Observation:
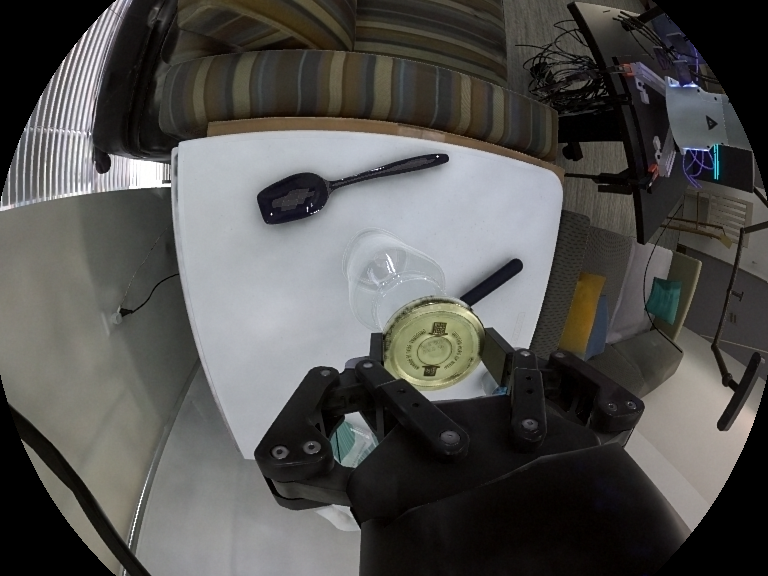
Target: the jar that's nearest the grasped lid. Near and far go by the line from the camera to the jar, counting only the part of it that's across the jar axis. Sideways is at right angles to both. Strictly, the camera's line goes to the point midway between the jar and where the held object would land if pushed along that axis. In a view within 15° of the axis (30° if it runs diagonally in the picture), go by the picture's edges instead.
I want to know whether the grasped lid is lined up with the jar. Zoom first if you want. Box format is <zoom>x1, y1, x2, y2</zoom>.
<zoom>340, 220, 530, 410</zoom>
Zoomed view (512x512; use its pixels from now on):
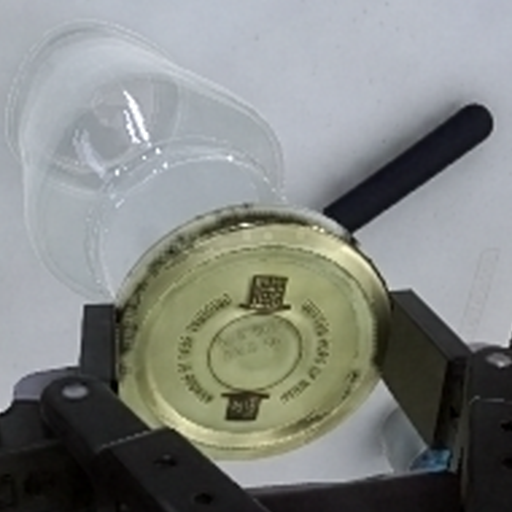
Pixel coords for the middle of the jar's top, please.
(199, 254)
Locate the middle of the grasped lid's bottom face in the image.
(248, 329)
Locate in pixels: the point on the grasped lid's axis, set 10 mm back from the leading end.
(256, 354)
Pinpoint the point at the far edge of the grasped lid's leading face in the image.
(306, 415)
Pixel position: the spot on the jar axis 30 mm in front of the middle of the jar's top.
(237, 307)
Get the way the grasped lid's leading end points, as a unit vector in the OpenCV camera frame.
[-0.02, -0.37, 0.93]
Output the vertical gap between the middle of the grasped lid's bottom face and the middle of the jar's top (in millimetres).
40.6 mm
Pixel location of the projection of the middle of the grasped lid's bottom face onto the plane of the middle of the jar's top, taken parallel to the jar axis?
(196, 254)
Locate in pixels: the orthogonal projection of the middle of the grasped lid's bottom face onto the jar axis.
(252, 329)
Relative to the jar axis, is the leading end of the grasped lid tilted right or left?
Right
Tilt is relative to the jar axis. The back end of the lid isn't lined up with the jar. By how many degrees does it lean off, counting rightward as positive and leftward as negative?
-10°
